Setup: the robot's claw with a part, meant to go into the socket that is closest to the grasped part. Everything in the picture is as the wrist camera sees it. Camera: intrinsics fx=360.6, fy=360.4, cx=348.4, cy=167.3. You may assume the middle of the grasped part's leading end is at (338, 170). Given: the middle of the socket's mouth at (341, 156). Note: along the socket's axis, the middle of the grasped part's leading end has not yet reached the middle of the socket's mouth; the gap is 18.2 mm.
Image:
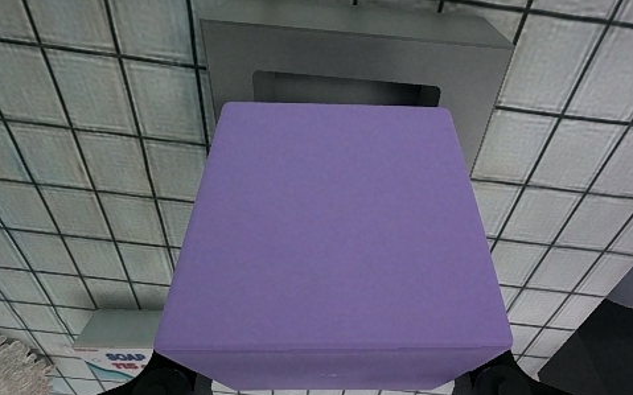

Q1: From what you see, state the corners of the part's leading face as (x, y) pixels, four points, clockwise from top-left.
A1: (221, 98), (454, 104), (413, 217), (258, 215)

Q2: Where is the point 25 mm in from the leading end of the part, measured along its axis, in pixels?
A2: (337, 229)

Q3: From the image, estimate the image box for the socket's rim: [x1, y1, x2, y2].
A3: [251, 69, 443, 222]

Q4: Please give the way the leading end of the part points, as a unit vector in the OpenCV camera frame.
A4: [-0.01, -0.79, 0.61]

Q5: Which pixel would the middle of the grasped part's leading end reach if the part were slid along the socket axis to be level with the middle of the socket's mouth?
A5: (340, 144)

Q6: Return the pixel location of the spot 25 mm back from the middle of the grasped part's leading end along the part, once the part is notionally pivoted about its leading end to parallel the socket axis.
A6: (333, 216)

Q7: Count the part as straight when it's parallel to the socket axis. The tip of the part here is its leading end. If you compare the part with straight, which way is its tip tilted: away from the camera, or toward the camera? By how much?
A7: Toward the camera, 16 degrees

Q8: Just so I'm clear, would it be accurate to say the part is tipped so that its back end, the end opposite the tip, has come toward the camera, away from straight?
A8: No

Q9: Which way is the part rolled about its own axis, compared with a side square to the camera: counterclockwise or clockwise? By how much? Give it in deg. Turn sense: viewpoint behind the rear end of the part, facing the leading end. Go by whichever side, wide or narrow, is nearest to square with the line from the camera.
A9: 1° clockwise

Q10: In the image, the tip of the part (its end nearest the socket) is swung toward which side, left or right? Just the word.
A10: left

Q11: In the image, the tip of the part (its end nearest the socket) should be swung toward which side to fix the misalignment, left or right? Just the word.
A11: right

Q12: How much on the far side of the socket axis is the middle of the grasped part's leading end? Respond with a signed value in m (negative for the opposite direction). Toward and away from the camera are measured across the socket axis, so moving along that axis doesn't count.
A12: -0.0058

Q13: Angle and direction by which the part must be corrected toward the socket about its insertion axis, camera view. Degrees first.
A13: 2° clockwise

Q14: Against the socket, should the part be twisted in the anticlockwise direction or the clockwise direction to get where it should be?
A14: clockwise
